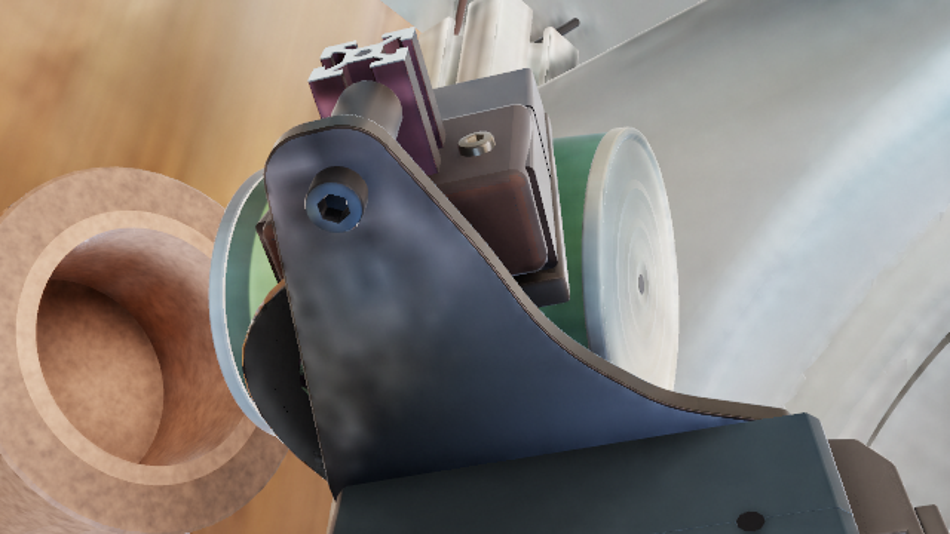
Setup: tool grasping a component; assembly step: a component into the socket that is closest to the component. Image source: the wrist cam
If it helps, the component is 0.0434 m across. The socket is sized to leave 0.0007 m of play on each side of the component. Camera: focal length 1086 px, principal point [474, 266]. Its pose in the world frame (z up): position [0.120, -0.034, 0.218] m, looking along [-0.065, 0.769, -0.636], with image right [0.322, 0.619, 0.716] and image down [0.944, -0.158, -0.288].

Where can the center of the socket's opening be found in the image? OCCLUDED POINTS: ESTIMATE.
[155, 343]
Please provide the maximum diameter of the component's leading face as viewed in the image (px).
274 px
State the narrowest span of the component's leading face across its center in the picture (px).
150 px
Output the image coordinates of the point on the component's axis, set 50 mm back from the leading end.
[592, 285]
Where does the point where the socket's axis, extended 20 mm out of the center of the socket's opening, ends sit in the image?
[216, 315]
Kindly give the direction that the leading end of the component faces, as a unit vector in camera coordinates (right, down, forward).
[-0.92, 0.05, 0.39]
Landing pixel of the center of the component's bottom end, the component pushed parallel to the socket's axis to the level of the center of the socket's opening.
[157, 359]
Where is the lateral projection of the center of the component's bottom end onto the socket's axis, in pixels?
[287, 283]
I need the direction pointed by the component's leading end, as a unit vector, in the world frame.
[-0.27, -0.28, -0.92]
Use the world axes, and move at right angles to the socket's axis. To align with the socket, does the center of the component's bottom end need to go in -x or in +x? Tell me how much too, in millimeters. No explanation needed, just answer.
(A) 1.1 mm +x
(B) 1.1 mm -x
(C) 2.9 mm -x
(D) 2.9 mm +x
C
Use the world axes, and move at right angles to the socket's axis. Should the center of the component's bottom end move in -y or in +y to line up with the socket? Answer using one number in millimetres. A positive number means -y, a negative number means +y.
-0.4
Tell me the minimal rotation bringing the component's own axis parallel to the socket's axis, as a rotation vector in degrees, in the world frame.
[17, -16, 0]
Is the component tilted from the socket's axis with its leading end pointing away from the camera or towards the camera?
towards
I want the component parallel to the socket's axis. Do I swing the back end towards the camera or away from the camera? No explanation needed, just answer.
towards
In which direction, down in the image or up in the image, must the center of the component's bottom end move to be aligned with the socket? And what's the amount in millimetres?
up, 2.8 mm
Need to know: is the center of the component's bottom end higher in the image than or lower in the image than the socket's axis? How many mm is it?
lower, 2.8 mm
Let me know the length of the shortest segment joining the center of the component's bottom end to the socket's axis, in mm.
3.0 mm
